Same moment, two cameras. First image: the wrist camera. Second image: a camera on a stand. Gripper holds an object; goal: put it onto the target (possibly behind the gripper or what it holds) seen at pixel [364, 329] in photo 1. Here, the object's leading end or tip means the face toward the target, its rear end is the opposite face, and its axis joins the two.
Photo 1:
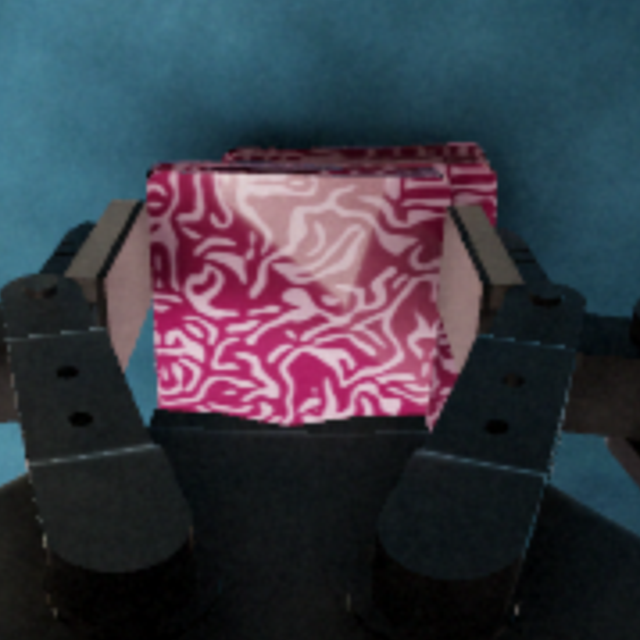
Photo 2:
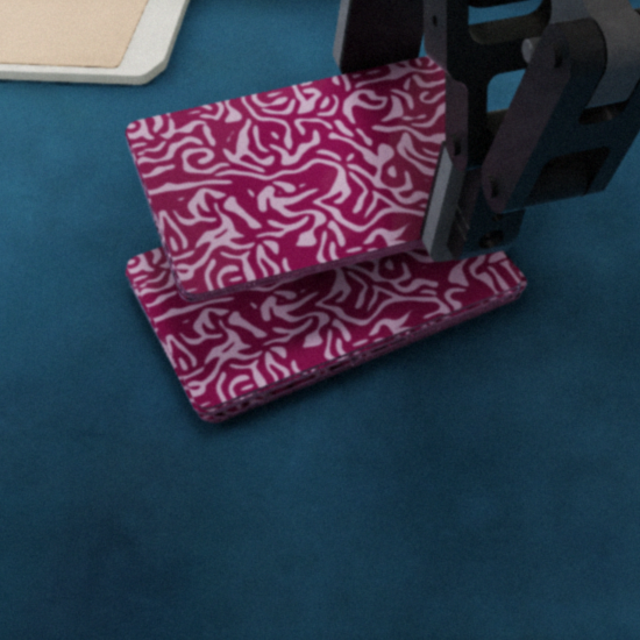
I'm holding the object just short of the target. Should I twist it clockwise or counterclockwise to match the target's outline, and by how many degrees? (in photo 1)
Counterclockwise, 5 degrees.
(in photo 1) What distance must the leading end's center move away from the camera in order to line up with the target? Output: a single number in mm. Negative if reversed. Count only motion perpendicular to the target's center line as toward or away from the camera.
4.7
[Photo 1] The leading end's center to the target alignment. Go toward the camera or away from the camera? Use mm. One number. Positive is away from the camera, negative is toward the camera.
4.7
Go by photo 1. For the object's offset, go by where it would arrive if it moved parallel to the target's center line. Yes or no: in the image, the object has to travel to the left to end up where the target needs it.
No
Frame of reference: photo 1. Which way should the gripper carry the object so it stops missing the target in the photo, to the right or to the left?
It should carry it to the right.
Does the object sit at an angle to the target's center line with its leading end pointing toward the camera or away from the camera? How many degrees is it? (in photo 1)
away, 7°
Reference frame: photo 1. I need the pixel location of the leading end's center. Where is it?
(291, 351)
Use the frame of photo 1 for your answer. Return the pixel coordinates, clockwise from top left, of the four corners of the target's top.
(222, 160), (499, 163), (479, 457), (259, 445)
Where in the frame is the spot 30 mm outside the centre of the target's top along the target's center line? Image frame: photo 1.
(347, 418)
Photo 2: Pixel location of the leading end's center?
(320, 177)
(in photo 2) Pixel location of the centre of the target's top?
(319, 272)
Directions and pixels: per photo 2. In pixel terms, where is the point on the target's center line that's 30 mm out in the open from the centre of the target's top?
(307, 185)
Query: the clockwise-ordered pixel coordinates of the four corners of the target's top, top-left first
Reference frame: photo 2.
(121, 260), (425, 148), (528, 284), (198, 414)
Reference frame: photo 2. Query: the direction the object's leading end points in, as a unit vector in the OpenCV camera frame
[-0.03, 0.64, 0.76]
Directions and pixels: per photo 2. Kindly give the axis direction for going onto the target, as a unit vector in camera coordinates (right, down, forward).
[0.11, 0.74, 0.67]
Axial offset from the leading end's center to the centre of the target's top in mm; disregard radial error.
18.6 mm
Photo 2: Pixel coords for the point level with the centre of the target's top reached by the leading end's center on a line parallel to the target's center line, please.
(327, 229)
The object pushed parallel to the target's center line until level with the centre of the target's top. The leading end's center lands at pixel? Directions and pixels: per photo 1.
(306, 300)
